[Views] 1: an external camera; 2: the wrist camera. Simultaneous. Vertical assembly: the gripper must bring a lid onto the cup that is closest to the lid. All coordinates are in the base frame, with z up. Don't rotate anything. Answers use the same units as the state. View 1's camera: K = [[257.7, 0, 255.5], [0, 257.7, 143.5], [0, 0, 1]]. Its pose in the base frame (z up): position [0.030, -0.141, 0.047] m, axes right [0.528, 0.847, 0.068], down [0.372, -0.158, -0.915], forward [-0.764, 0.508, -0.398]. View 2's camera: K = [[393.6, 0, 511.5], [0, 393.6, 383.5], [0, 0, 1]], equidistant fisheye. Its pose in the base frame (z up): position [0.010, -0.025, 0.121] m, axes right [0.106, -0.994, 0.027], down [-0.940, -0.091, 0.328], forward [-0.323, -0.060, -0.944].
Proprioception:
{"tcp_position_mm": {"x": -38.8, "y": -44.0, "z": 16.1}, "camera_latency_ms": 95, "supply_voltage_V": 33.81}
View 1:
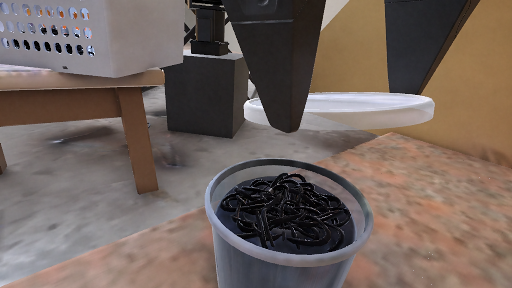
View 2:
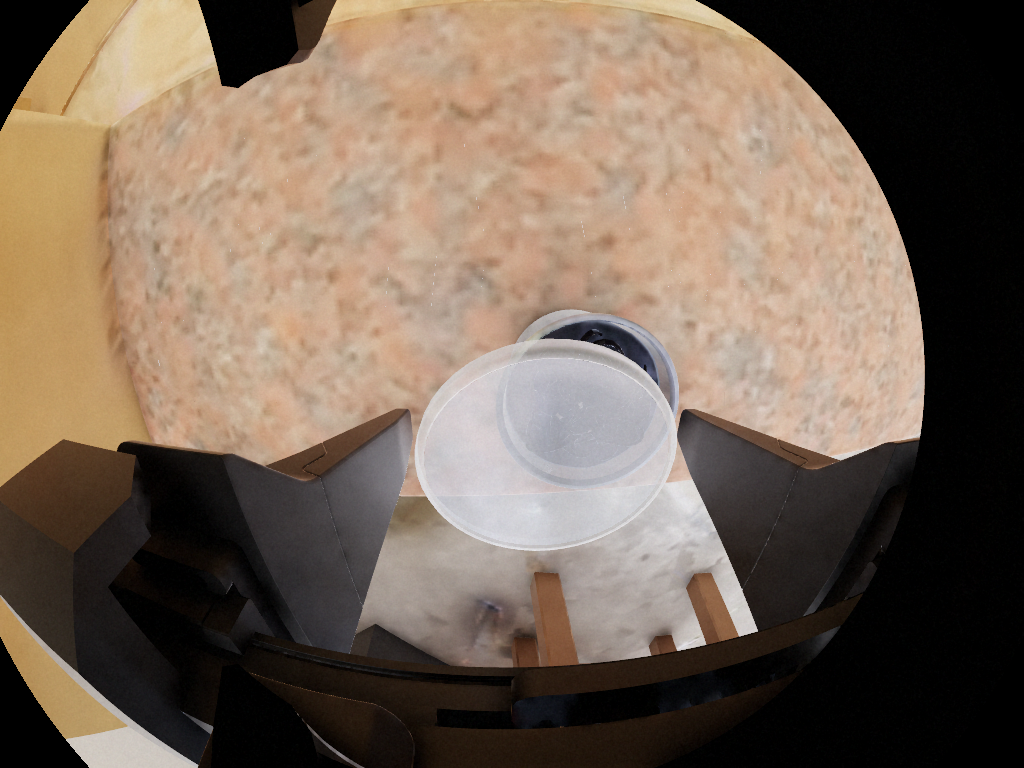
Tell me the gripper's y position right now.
-44.0 mm

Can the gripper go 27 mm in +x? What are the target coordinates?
{"x": -11.8, "y": -44.0, "z": 16.1}

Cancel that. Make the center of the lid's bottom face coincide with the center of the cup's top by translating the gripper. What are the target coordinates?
{"x": -36.0, "y": -66.4, "z": -22.0}
